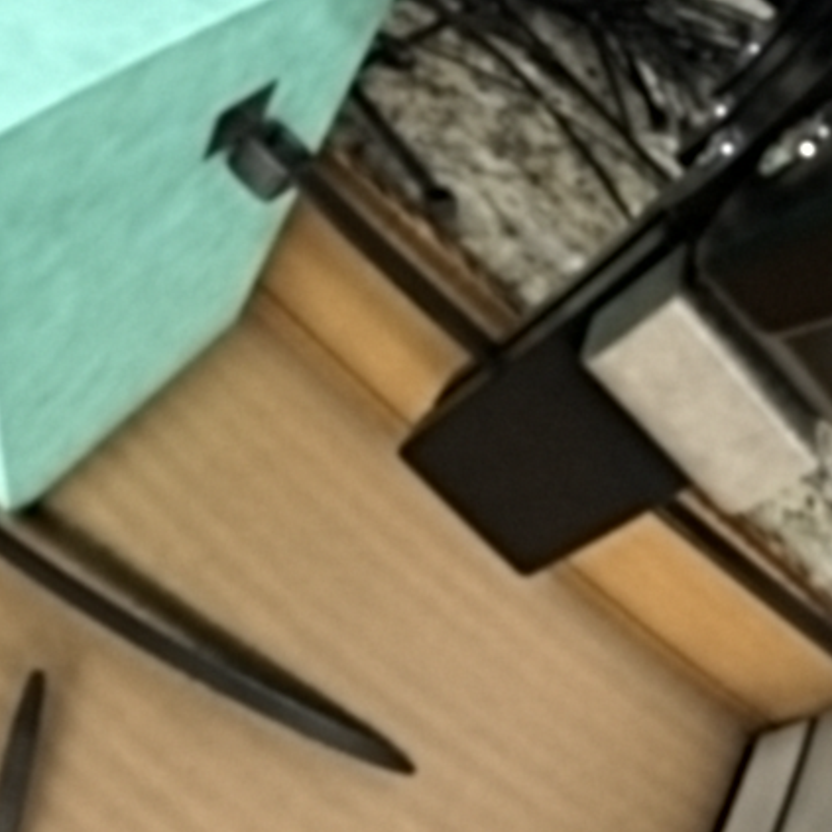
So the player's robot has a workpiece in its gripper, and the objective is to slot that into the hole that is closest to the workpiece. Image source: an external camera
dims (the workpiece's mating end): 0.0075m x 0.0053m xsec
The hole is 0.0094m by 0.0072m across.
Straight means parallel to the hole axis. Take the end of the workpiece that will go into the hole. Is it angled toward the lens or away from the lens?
Toward the lens

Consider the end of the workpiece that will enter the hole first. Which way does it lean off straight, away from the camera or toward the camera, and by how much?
Toward the camera, 2.2°

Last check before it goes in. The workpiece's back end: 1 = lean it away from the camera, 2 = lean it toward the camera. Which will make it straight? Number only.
2

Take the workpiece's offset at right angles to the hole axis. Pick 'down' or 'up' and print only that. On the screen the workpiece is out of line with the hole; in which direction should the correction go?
up

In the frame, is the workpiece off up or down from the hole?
down

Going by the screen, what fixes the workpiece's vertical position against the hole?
Bring it higher

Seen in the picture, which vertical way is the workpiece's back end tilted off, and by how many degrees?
Down, 3.0°

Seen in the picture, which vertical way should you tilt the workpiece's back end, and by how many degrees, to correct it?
Up, 3.0°

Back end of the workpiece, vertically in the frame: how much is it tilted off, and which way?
3.0°, down

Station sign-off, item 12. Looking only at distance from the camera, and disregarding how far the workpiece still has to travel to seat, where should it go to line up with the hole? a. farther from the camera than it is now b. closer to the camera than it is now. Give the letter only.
b

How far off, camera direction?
3.4 mm too far from the camera.
